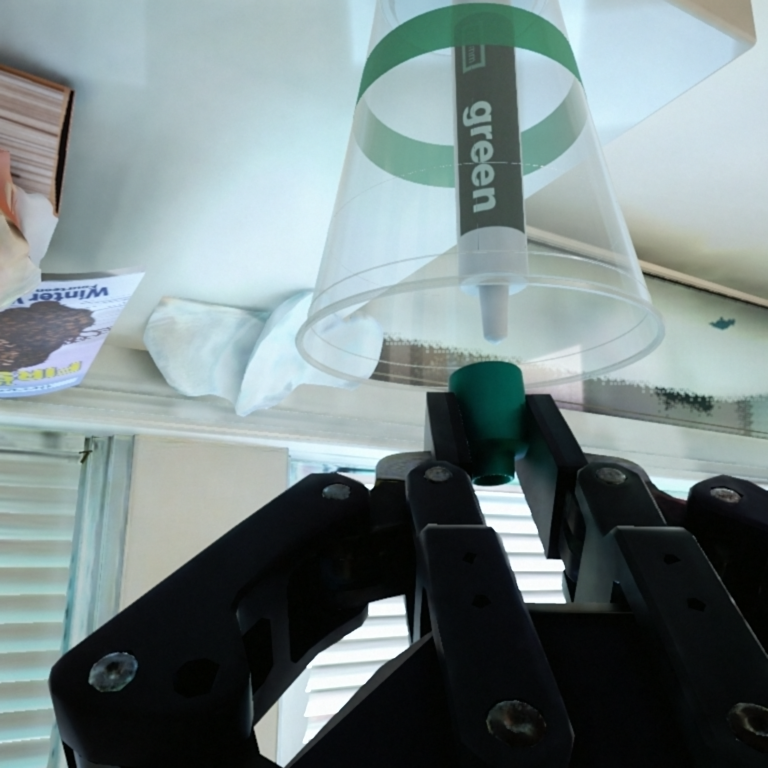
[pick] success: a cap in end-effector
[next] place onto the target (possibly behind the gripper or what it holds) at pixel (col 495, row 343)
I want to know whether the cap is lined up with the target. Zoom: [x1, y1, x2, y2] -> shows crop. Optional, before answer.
[400, 310, 580, 490]
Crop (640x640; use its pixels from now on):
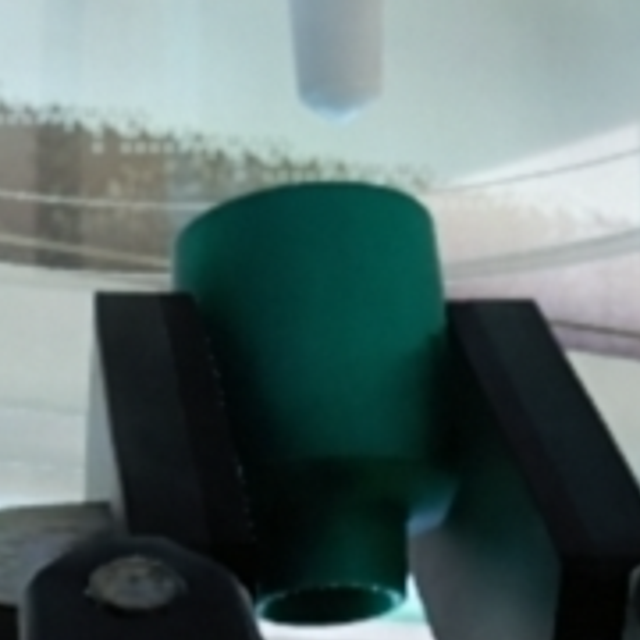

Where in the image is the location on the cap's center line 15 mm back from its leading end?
x=314, y=432

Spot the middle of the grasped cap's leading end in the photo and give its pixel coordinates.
x=300, y=232

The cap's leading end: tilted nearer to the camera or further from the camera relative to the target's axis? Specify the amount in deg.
Further, 12°

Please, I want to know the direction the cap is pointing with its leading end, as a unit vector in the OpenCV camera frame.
[0.00, -0.90, 0.44]

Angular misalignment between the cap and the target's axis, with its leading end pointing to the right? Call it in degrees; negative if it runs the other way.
-2

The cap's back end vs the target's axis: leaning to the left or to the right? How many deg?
Right, 2°

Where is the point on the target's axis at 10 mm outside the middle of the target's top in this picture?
x=346, y=254

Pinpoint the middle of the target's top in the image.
x=340, y=117

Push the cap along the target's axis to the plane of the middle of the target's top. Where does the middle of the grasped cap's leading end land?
x=296, y=118

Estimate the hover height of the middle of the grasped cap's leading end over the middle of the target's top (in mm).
8.4 mm

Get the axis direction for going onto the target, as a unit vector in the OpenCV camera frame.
[0.00, -0.97, 0.25]
